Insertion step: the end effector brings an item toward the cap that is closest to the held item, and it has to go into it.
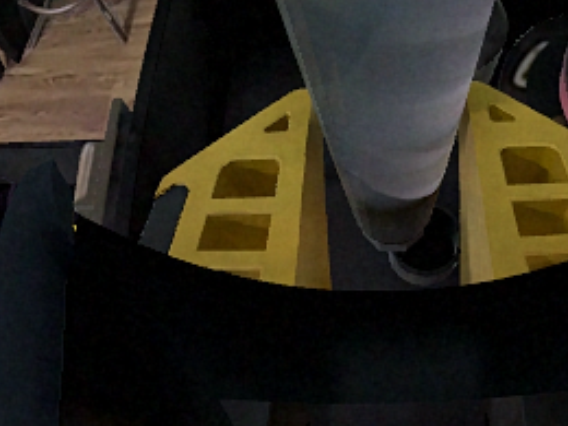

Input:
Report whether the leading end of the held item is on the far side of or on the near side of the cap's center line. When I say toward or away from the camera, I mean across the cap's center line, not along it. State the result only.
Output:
Far side
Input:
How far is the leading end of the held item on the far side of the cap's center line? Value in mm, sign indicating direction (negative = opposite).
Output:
2.8
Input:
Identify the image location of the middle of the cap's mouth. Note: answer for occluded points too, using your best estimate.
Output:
(425, 238)
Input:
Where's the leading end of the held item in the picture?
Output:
(393, 222)
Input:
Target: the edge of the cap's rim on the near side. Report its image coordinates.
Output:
(424, 270)
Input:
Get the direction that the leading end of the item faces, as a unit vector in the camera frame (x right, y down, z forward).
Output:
[0.02, 0.42, 0.91]
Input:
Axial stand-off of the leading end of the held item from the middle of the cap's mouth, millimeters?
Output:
Unclear from nearly end-on: about 0 to 18 mm. A side view would help.
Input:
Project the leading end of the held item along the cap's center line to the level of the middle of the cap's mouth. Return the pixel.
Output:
(393, 228)
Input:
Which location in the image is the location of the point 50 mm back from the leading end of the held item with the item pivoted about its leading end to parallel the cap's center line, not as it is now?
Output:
(390, 163)
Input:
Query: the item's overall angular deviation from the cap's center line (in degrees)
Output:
1°
